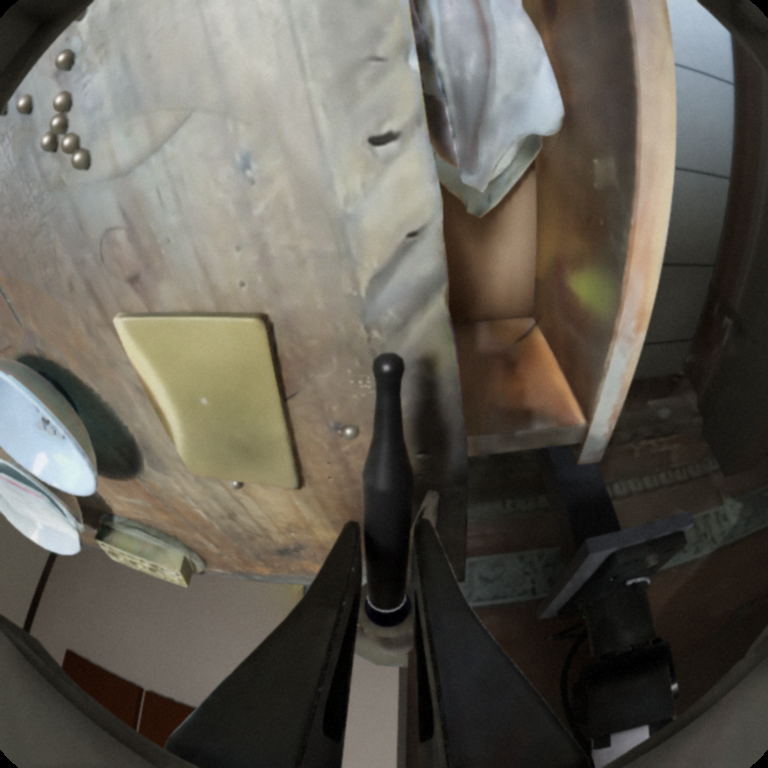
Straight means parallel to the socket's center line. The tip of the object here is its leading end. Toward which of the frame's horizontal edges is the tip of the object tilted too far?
Toward the bottom edge

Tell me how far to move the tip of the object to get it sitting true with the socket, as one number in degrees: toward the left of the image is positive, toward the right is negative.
-4°
